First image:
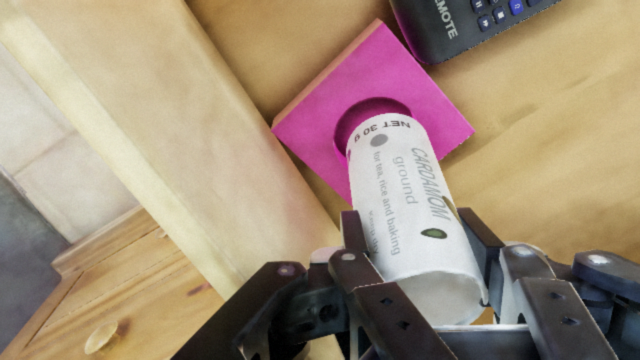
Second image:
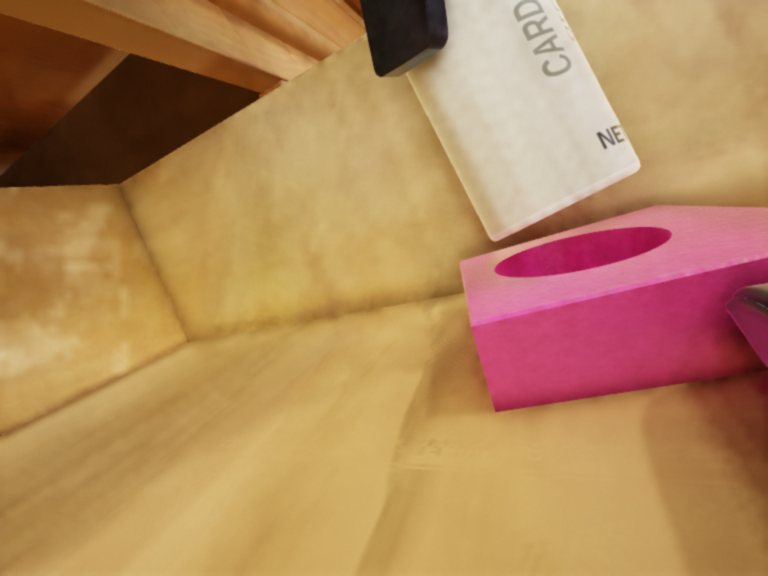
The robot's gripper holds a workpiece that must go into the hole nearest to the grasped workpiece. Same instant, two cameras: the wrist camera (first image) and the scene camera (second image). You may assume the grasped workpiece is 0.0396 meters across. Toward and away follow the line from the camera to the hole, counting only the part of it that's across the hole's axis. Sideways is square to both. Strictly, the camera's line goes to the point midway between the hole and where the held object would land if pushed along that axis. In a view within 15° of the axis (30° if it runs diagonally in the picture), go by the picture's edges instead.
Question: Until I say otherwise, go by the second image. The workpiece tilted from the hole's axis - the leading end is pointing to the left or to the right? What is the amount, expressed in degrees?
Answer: right, 13.0°
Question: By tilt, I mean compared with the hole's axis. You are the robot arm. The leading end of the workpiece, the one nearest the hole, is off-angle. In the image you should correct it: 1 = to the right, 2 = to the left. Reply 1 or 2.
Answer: 2
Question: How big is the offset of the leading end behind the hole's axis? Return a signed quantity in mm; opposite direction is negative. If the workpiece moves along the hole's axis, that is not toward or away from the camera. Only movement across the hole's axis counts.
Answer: -3.2
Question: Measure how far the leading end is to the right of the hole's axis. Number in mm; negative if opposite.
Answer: -0.8
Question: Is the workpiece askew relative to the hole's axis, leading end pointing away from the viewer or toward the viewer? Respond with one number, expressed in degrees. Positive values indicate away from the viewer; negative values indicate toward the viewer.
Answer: -6.1
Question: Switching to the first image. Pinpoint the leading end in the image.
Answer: (386, 147)
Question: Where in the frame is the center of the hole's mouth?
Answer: (376, 139)
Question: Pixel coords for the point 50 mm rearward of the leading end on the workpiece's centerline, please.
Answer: (405, 221)
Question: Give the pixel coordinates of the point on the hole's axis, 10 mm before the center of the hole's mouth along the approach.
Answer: (379, 146)
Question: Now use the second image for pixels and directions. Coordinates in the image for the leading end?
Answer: (559, 209)
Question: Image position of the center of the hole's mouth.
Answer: (572, 251)
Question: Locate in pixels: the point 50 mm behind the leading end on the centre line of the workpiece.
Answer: (478, 52)
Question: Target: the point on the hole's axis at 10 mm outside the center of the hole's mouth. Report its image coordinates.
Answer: (565, 217)
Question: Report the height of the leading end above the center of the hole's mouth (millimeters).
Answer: 13.0 mm
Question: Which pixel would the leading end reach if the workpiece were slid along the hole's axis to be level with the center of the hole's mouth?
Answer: (569, 254)
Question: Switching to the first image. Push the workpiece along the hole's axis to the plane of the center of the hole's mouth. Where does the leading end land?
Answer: (382, 138)
